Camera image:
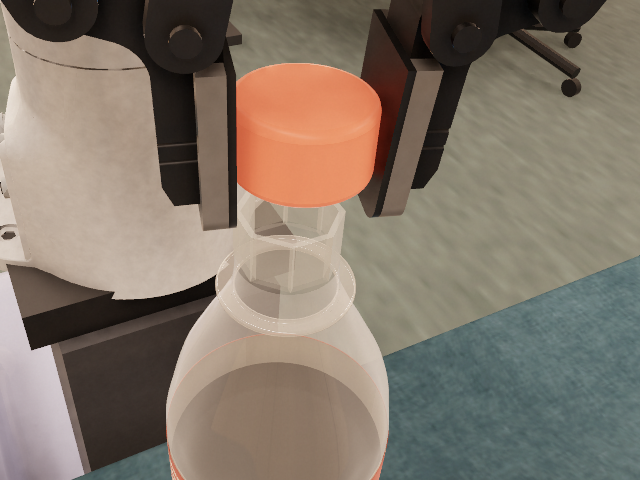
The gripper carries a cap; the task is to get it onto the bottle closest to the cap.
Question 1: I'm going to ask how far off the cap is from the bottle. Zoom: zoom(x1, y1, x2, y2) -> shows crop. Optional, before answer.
zoom(160, 40, 430, 310)
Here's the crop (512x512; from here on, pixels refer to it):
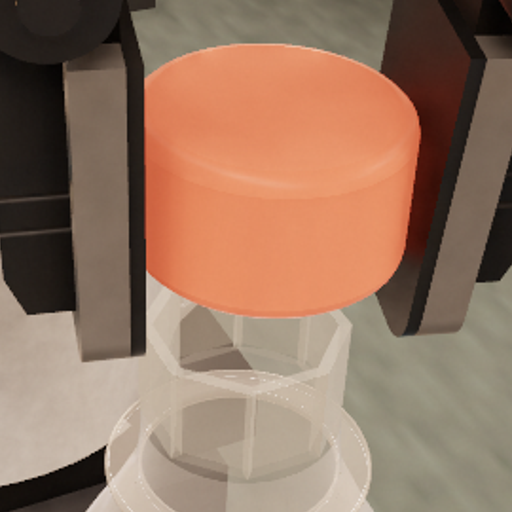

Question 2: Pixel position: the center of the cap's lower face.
(267, 243)

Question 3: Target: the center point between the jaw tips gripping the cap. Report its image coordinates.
(259, 250)

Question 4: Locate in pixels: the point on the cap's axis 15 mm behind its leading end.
(274, 118)

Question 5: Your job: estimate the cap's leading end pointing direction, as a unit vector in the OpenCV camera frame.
[-0.07, 0.77, 0.64]

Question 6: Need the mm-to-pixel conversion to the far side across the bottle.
5.5

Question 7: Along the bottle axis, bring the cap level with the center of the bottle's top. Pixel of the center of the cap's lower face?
(260, 327)

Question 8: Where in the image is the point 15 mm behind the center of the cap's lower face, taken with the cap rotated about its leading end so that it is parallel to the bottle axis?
(276, 120)

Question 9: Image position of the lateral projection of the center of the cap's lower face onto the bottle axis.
(252, 239)

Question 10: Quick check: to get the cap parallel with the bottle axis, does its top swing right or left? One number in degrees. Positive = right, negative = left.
+1

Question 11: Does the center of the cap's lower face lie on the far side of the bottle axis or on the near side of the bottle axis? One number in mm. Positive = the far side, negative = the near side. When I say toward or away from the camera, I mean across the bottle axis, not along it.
-0.4

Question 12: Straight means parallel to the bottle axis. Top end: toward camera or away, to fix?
toward
